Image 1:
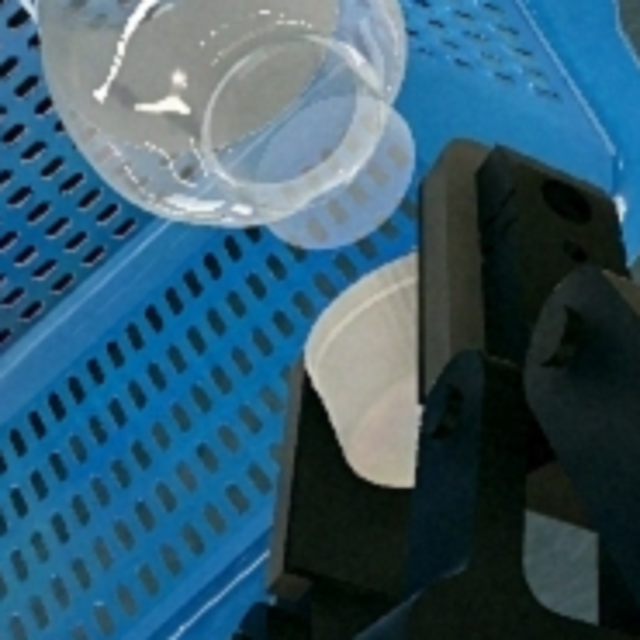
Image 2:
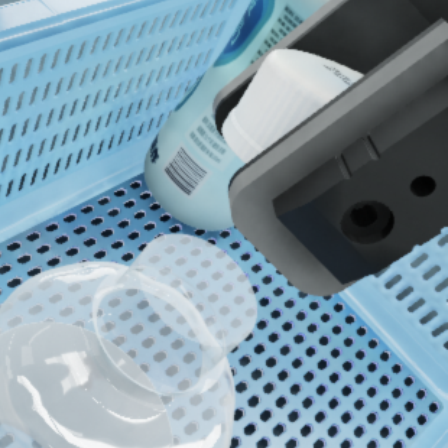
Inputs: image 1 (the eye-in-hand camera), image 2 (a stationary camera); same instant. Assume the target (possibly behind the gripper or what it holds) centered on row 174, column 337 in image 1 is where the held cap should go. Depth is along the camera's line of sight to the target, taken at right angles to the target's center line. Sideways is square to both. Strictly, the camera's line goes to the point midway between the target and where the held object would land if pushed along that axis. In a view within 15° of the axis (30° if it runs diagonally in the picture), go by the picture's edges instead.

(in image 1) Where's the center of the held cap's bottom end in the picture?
(423, 322)
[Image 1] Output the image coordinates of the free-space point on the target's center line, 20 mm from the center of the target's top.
(397, 243)
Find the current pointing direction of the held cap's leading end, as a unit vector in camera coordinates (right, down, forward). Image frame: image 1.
[-0.35, -0.73, 0.58]
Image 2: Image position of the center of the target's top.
(198, 287)
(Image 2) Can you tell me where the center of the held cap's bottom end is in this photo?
(306, 168)
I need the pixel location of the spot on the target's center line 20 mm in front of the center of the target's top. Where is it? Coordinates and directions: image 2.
(254, 227)
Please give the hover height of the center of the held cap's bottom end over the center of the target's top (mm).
33.1 mm
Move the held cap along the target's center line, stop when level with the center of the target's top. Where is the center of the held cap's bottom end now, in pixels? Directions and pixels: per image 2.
(207, 274)
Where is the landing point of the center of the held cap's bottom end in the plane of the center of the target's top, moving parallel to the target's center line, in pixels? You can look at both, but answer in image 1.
(320, 197)
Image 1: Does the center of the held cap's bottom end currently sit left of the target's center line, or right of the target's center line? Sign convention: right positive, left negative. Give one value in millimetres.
-4.0
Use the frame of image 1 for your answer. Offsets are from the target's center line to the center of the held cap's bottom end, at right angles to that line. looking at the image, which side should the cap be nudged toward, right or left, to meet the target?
right
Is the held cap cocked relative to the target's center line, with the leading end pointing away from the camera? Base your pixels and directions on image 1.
No
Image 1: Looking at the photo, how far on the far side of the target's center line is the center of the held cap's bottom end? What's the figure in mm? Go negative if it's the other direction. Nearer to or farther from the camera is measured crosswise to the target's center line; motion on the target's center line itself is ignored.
1.2
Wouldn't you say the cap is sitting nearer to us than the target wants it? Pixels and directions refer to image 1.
No
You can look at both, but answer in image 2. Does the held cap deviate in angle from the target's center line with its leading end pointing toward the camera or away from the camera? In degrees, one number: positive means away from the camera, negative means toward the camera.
-16.5
